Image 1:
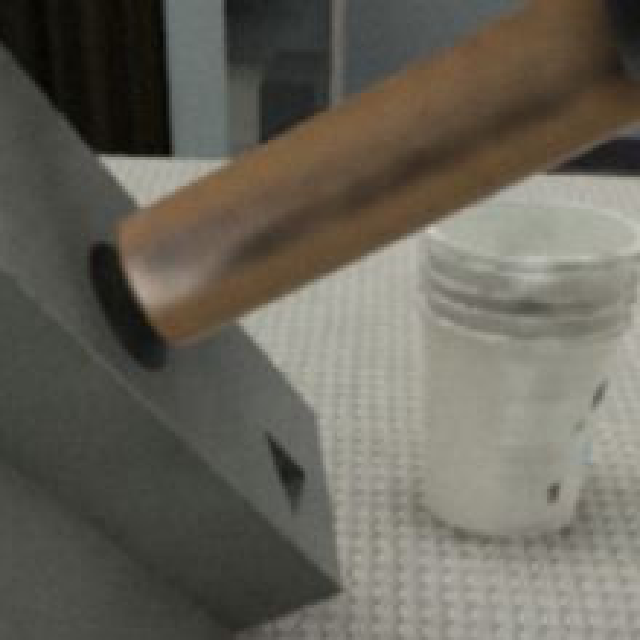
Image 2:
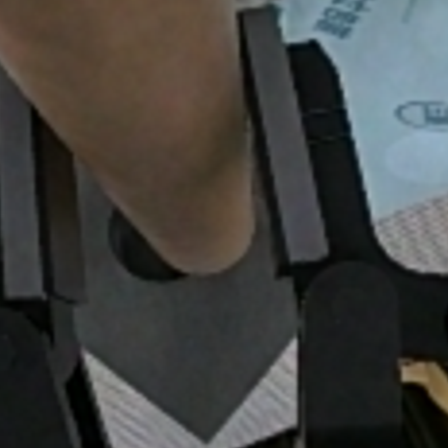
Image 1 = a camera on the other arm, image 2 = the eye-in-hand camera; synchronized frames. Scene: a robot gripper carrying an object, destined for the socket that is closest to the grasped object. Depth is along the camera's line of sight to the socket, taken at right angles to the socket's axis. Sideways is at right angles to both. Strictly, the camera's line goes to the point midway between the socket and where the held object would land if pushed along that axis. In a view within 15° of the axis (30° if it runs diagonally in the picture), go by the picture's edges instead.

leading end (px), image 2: [202, 224]
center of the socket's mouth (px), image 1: [129, 308]
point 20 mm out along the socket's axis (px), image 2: [152, 219]
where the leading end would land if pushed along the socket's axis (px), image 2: [204, 231]
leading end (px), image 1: [150, 285]
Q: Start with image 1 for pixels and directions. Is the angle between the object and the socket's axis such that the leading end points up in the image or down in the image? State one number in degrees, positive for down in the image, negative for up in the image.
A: 0
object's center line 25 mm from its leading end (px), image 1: [246, 236]
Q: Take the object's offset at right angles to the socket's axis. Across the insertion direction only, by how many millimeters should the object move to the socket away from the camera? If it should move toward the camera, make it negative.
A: +13 mm
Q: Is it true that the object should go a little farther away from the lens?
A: Yes
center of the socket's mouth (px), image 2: [160, 230]
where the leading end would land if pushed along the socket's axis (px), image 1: [106, 308]
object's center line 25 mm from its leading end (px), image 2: [195, 209]
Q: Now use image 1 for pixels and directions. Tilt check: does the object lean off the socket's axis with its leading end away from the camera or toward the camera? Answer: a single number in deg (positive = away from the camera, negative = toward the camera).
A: 0
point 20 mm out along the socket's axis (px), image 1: [200, 272]
